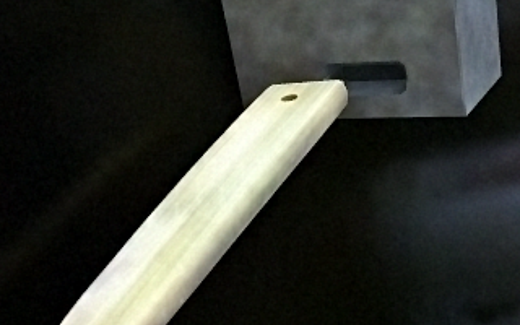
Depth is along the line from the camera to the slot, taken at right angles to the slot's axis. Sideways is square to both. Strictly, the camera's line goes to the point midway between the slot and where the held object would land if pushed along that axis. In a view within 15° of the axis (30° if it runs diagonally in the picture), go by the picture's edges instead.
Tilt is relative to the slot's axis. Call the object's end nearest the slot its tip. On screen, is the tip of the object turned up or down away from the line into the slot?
up
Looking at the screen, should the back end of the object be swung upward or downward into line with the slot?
upward
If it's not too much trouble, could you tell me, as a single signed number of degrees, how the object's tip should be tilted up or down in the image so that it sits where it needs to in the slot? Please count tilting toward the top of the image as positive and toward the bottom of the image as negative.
-7°
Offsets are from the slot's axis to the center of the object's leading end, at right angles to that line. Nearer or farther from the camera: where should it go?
nearer
